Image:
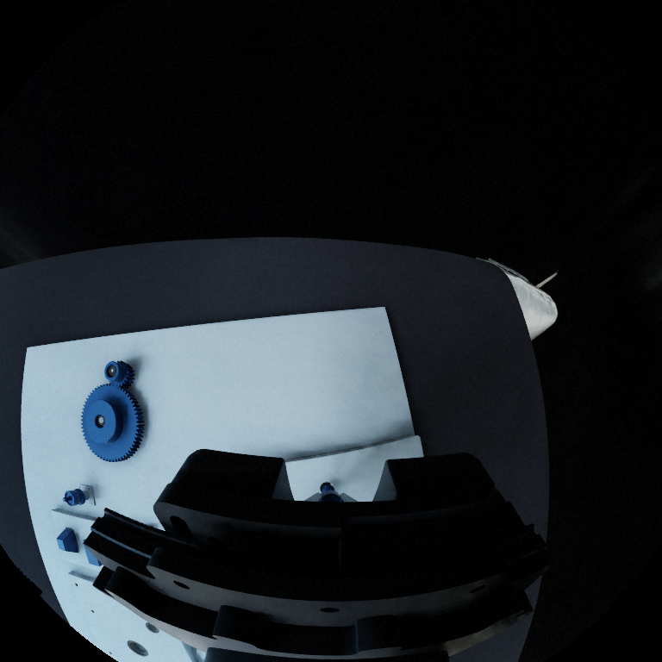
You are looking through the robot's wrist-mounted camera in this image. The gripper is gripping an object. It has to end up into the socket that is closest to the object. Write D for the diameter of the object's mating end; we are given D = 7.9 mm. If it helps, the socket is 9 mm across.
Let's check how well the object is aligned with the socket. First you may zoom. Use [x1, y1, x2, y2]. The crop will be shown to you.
[290, 440, 390, 540]
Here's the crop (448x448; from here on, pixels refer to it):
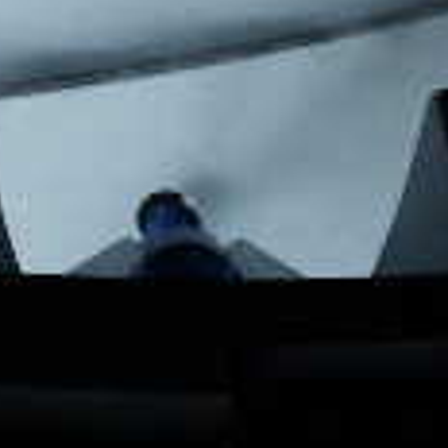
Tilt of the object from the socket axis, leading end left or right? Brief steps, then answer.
Leading end at (173, 226)
20 mm back along its center line: (181, 267)
If it were straight, that would be at (196, 255)
The difference has a component of 13.9 px left
At about 7.59 px/mm, that's 13.9 / 7.59 = 1.8 mm
Its rear end leans asin(1.8 / 20) = 5° that way, so its leading end points right
Final answer: right
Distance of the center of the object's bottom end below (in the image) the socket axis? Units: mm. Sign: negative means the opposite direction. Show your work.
Leading end at (173, 226), socket at (166, 218)
Gap along the axis ≈ 5.5 mm
Pushed straight in, it lands at (168, 219)
Its miss has a component of 1.1 px down in the image
Scale that way ≈ 6.17 px/mm
Offset = 1.1 / 6.17 = 0.2 mm
Final answer: 0.2
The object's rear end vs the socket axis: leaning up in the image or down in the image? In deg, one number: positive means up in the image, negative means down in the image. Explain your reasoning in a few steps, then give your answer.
Leading end at (173, 226)
20 mm back along its center line: (181, 267)
If it were straight, that would be at (196, 255)
The difference has a component of 11.6 px down in the image
At about 7.01 px/mm, that's 11.6 / 7.01 = 1.7 mm
Its rear end leans asin(1.7 / 20) = 5° that way, so its leading end points up in the image
Final answer: -5
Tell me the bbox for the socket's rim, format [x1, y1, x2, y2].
[137, 190, 195, 245]
